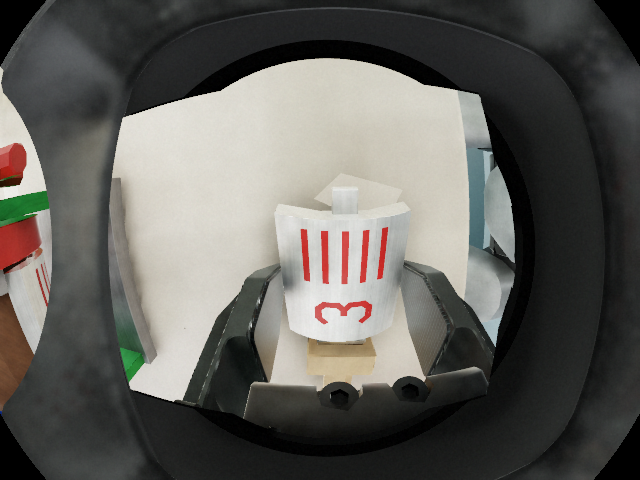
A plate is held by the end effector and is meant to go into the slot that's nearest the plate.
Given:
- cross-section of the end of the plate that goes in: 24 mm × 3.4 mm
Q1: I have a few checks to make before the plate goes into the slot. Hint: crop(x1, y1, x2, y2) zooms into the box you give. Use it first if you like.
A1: crop(260, 140, 500, 380)
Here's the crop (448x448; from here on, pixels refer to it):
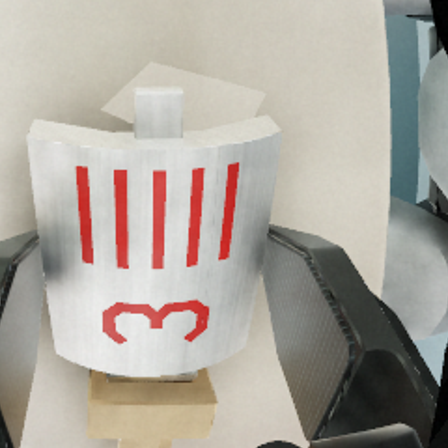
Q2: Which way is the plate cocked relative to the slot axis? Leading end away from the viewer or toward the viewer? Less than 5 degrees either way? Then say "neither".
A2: away
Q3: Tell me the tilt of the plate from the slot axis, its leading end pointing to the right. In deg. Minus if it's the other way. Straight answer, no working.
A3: 2
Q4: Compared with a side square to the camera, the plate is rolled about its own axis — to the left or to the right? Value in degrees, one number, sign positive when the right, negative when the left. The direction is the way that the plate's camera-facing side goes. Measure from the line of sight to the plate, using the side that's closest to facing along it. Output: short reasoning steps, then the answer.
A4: Across its leading end, its midline runs from (106, 378) to (195, 375)
Square to the camera, that would run from (107, 375) to (196, 378)
So it's rolled about 5° to the right
=> 5
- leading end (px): (151, 377)
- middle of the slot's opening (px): (150, 377)
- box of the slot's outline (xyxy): [106, 372, 195, 381]
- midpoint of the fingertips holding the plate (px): (152, 236)
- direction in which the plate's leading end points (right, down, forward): [0.03, 0.89, 0.46]
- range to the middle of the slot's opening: 13.2 cm
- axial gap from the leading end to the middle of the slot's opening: 1.6 mm
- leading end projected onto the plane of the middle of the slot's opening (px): (151, 382)
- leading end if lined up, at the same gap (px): (151, 373)
